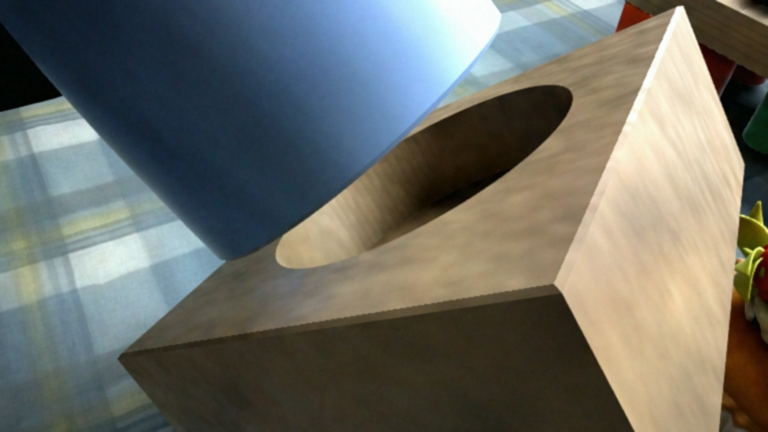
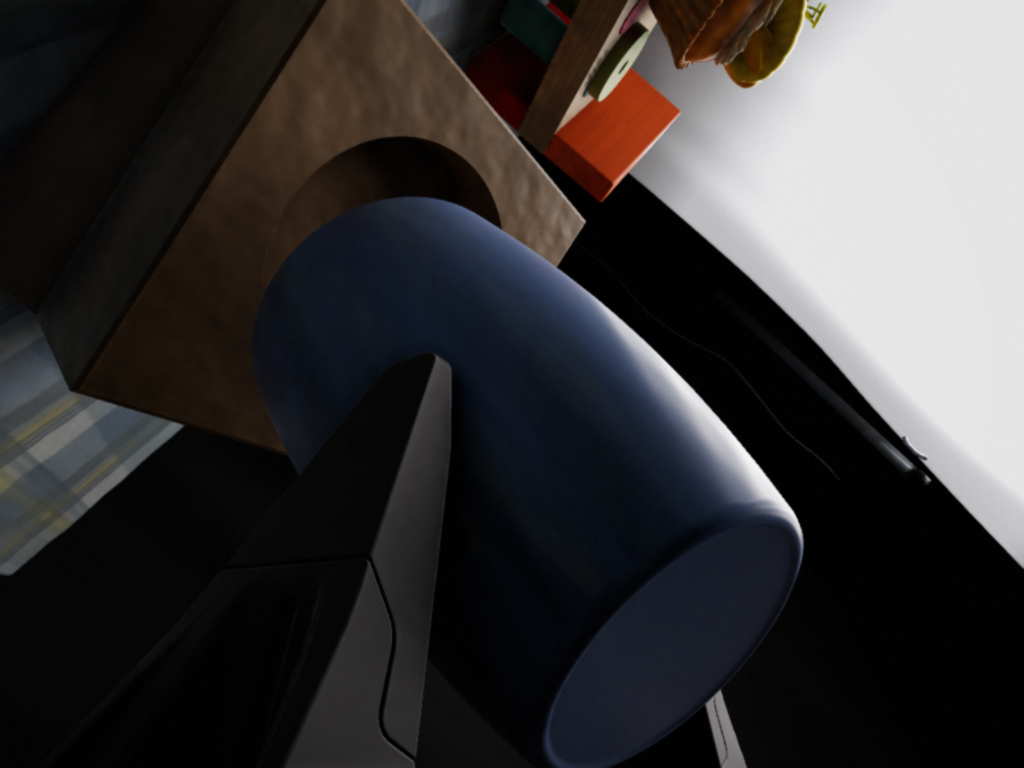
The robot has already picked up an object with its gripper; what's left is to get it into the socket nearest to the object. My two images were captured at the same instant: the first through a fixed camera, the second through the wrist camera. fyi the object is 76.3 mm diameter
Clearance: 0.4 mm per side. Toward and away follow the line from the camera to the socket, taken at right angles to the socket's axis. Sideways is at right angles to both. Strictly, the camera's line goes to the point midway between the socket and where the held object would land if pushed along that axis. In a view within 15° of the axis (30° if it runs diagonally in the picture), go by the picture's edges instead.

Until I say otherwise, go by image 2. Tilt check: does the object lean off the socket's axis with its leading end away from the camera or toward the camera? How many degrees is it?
8° away

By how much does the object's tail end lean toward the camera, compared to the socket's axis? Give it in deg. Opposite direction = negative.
8

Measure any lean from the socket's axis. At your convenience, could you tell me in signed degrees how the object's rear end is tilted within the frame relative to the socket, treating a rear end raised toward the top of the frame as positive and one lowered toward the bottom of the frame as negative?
-6°

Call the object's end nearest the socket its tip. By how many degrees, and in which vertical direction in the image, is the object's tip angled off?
6° up

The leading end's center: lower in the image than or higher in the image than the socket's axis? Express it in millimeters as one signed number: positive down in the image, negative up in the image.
12.7
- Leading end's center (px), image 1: (355, 136)
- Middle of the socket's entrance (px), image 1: (415, 169)
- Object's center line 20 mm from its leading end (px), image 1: (292, 62)
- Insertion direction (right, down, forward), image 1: [0.50, 0.82, 0.28]
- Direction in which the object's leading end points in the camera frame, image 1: [0.64, 0.72, 0.27]
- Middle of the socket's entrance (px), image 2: (398, 281)
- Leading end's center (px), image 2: (403, 340)
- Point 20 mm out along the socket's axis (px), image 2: (438, 306)
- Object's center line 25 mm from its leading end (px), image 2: (443, 384)
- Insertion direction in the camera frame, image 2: [-0.65, -0.43, 0.63]
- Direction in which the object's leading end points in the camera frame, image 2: [-0.51, -0.47, 0.72]
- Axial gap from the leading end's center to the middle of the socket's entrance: 15.4 mm
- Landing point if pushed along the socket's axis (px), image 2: (374, 319)
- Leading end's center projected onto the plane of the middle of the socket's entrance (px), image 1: (391, 195)

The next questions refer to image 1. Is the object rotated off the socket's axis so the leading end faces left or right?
Right
